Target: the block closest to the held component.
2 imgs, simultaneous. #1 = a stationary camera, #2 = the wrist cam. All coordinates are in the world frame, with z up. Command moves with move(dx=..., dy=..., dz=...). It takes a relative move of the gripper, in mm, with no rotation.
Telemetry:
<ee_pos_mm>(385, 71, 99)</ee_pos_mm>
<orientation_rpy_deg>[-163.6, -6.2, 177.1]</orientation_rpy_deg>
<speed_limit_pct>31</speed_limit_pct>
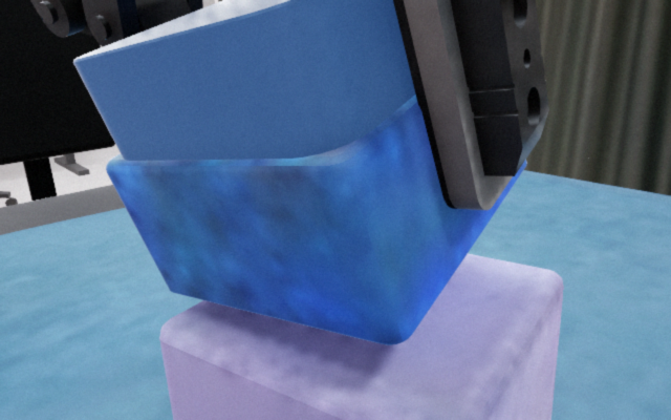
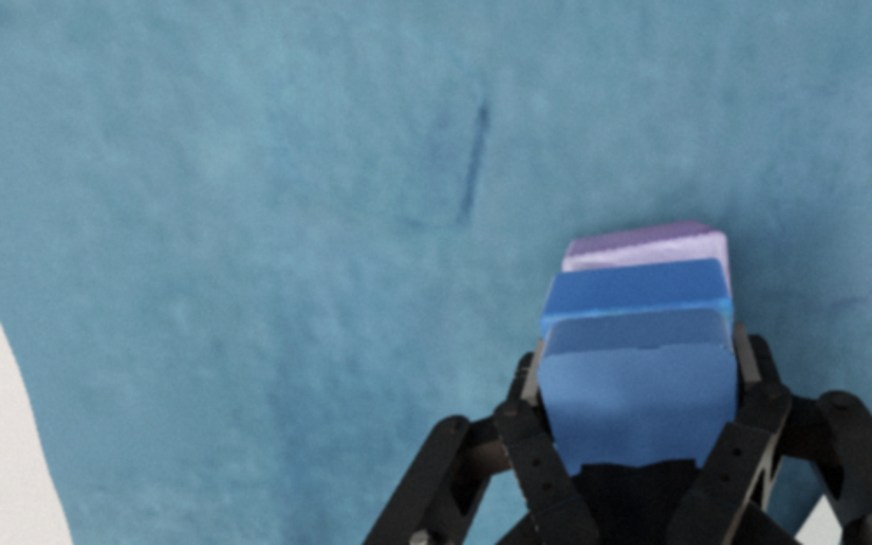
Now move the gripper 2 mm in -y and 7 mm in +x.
move(dx=7, dy=-2, dz=0)
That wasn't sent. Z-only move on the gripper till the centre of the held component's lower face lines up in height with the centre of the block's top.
move(dx=0, dy=0, dz=-15)
